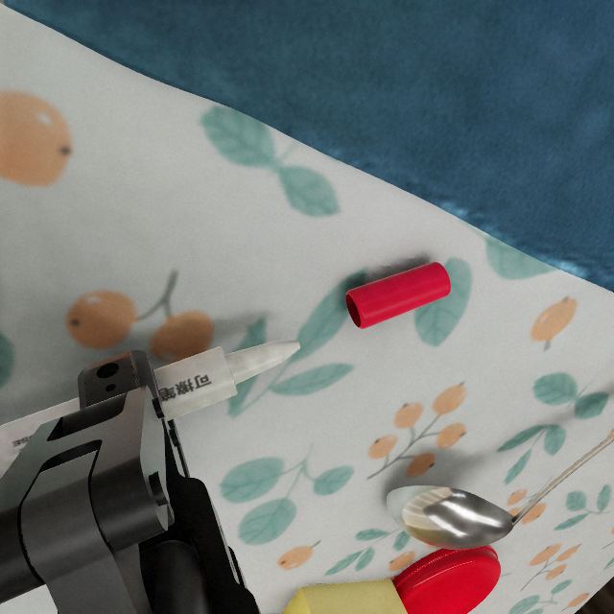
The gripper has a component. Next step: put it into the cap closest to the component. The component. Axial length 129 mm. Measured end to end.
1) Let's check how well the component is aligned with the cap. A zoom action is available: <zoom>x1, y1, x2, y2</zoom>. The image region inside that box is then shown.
<zoom>190, 230, 400, 440</zoom>
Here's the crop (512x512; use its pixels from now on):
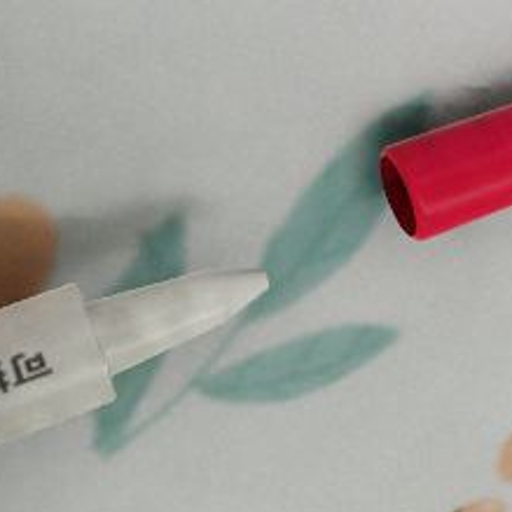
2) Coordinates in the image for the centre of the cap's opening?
(397, 196)
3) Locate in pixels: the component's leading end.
(265, 277)
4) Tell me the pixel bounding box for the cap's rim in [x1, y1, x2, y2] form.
[380, 155, 415, 236]
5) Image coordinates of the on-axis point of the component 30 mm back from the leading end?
(68, 350)
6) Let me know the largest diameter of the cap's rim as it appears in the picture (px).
86 px
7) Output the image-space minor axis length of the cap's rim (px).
22 px
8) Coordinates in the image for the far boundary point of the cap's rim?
(387, 200)
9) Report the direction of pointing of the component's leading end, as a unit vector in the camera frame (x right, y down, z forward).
[0.92, -0.33, 0.22]
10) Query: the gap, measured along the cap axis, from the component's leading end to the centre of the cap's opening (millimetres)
24.5 mm
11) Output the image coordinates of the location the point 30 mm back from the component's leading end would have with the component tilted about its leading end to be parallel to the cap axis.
(68, 350)
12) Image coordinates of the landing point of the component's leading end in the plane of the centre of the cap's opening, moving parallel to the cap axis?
(419, 220)
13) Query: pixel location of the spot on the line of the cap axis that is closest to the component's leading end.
(249, 250)
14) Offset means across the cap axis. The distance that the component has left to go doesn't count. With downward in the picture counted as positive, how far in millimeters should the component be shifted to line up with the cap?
-4.5 mm
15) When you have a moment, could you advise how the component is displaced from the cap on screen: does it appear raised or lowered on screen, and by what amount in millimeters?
Lowered, 4.5 mm
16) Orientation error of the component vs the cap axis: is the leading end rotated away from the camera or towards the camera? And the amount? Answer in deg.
Away, 3 deg
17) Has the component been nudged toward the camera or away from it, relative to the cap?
Toward it
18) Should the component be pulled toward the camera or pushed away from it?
pushed
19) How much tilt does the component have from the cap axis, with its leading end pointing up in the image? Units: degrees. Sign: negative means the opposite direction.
0
